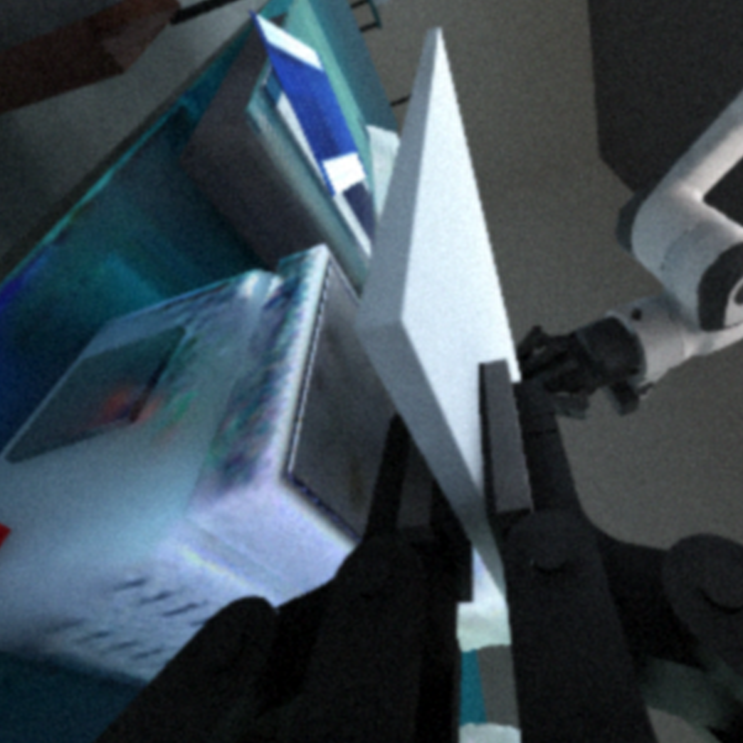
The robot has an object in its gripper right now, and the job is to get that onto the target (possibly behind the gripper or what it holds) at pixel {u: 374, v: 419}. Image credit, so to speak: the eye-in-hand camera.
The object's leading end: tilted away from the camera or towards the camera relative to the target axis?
away

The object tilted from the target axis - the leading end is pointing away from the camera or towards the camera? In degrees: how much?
away, 2°

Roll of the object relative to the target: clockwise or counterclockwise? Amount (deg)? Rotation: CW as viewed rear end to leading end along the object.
counterclockwise, 1°

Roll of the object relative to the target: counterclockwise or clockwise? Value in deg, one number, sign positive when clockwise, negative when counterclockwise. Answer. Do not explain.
-1

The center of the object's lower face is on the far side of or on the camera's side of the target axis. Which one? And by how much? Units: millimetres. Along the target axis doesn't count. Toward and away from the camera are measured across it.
Unclear from this view: somewhere between 27.0 mm to the camera's side and 12.0 mm to the camera's side. I'd look again from closer, or from another side.

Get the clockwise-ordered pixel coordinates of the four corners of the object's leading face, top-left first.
(426, 29), (513, 380), (558, 699), (350, 330)

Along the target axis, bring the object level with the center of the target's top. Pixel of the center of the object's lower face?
(360, 418)
